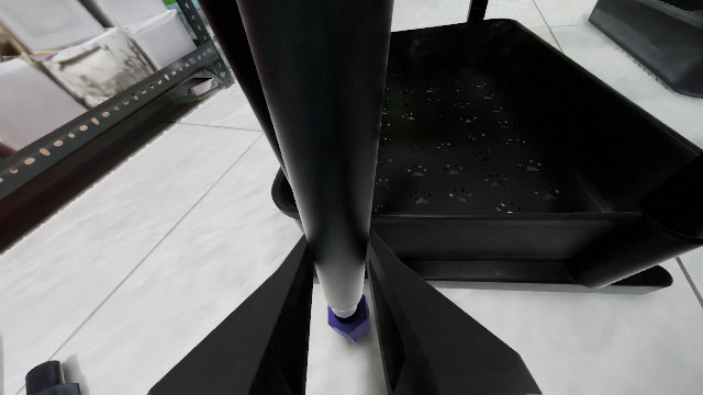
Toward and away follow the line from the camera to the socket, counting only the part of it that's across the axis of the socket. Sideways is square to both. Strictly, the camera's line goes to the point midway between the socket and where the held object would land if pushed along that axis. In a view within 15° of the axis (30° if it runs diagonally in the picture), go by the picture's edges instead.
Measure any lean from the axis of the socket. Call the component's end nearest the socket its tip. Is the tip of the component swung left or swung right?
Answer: It's swung left.
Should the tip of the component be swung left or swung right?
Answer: It should be swung right.
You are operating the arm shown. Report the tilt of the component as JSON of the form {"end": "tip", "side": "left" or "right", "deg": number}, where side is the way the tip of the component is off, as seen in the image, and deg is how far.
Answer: {"end": "tip", "side": "left", "deg": 7}
